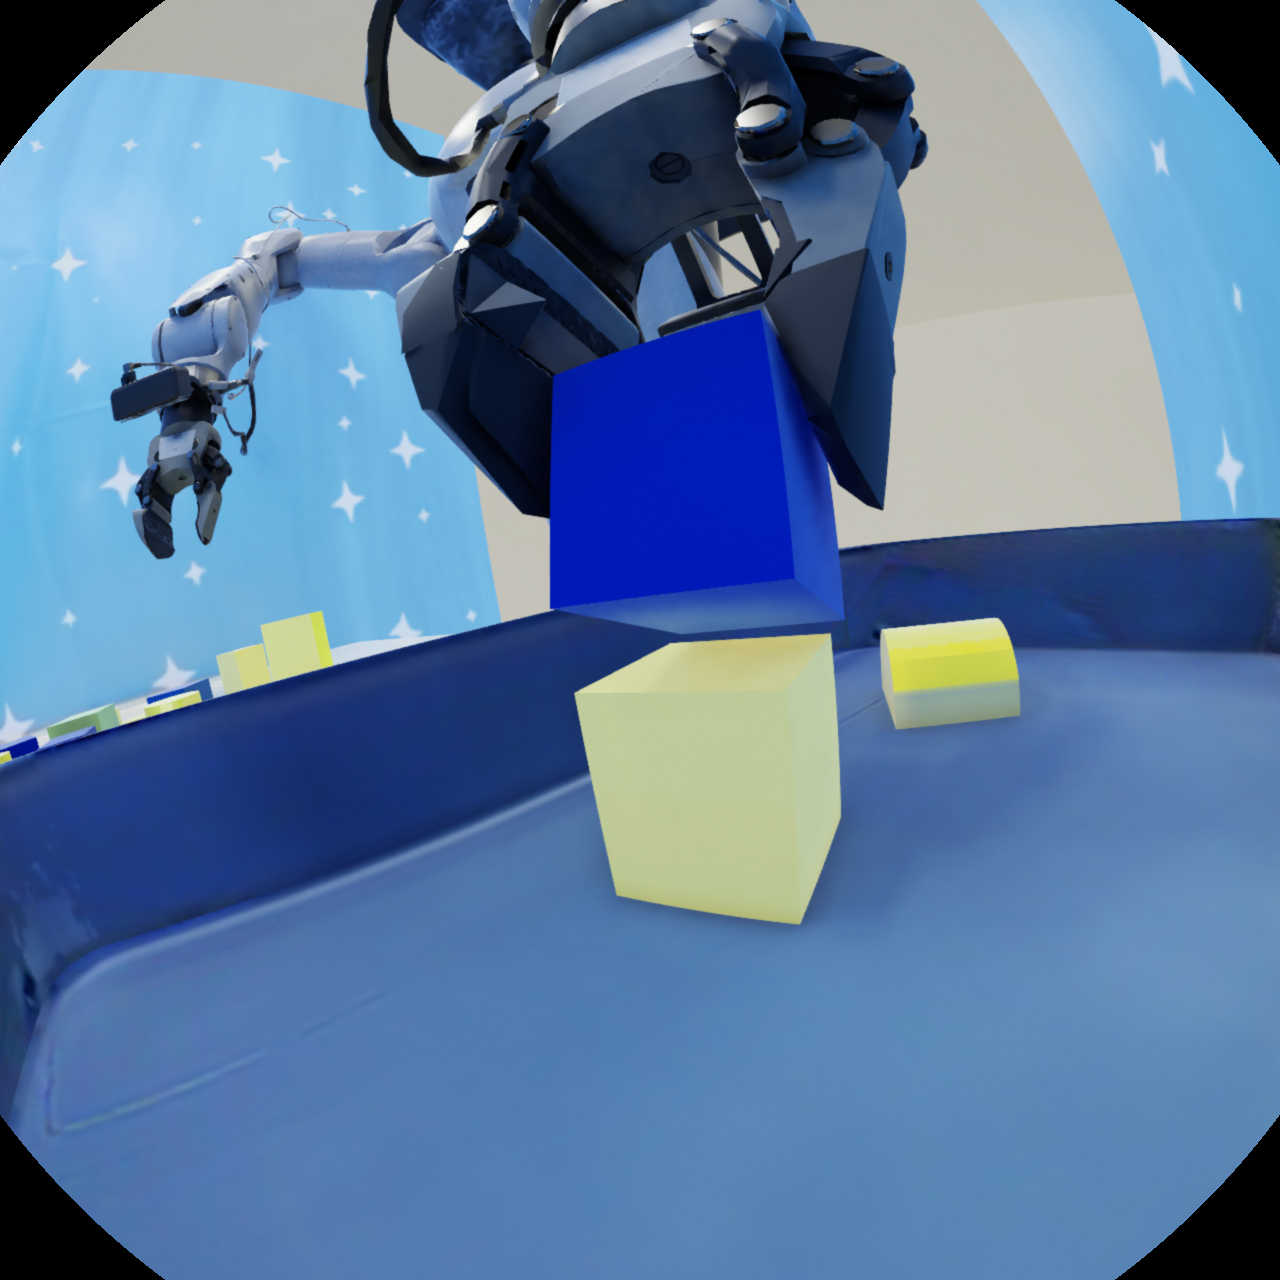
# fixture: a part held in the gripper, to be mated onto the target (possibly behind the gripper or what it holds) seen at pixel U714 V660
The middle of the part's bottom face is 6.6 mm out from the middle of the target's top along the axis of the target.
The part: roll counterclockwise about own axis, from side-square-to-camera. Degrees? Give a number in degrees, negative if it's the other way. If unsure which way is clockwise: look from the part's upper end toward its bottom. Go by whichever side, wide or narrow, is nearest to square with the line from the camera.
-20
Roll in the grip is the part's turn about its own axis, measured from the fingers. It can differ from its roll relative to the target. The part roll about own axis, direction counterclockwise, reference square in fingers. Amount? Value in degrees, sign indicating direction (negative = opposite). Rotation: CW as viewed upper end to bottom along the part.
1
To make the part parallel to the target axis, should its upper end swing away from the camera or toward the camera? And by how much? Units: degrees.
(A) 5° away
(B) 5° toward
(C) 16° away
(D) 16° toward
D
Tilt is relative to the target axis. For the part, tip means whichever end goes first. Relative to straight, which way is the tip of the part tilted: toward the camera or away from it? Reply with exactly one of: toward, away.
toward
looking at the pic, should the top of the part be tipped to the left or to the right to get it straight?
left
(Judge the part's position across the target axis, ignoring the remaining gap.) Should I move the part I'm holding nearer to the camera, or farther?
I should move it farther.
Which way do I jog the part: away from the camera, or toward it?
away
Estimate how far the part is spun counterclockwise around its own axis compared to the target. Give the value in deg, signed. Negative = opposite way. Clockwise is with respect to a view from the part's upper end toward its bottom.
2
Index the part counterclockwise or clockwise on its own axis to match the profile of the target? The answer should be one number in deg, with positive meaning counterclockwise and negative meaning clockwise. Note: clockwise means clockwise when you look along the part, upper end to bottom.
-2
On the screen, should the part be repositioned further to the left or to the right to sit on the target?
It should be repositioned further to the left.
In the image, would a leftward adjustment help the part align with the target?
Yes
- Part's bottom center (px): (721, 614)
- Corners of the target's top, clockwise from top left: (571, 693), (670, 643), (832, 632), (786, 688)
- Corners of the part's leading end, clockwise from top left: (550, 608), (794, 578), (844, 620), (681, 634)
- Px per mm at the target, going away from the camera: 1.6
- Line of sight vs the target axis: 78°
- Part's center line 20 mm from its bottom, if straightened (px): (696, 459)
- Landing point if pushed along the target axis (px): (728, 664)
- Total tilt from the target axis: 17°
